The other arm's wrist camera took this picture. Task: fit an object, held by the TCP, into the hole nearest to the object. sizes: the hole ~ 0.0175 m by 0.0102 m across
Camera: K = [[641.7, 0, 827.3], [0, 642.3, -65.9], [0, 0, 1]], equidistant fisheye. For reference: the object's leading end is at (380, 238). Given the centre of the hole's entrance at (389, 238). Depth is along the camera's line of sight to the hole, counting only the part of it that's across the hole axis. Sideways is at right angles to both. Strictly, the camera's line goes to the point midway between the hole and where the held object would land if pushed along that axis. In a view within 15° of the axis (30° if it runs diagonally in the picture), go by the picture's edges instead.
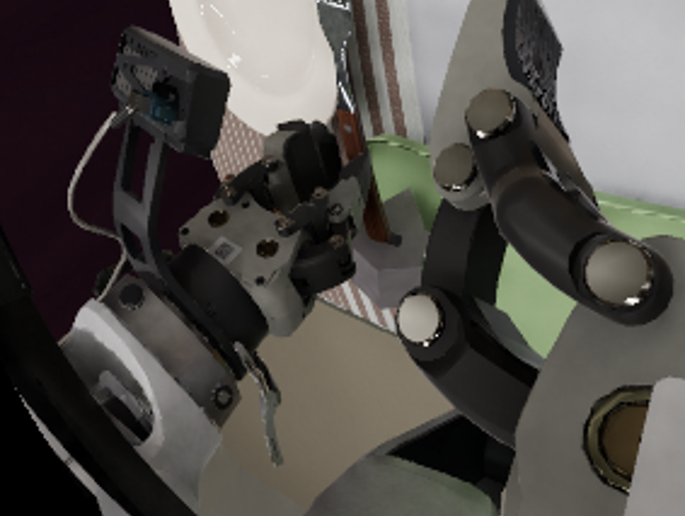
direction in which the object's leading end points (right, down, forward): [-0.14, 0.96, 0.24]
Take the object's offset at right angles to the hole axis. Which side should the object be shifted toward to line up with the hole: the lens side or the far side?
the far side
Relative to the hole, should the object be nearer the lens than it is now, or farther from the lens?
Farther
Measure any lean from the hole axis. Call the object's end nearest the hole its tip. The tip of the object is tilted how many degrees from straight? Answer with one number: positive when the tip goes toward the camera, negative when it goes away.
+8.3°
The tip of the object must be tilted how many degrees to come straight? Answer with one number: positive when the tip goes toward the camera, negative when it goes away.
-8.3°
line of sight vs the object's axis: 49.5°
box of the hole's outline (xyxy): [376, 229, 402, 246]
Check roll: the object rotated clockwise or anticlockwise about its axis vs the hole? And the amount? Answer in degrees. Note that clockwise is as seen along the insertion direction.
Hard to tell from this view: somewhere between 19.0° clockwise and 13.0° anticlockwise. A closer look or another angle would help.
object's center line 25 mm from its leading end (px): (372, 209)
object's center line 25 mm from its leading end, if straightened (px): (379, 213)
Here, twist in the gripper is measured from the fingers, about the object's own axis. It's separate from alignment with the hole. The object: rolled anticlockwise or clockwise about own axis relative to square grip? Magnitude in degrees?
Hard to tell from this view: probably between 18.0° clockwise and 13.0° anticlockwise. A closer look or another angle would help.
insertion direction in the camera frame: [-0.37, 0.90, 0.24]
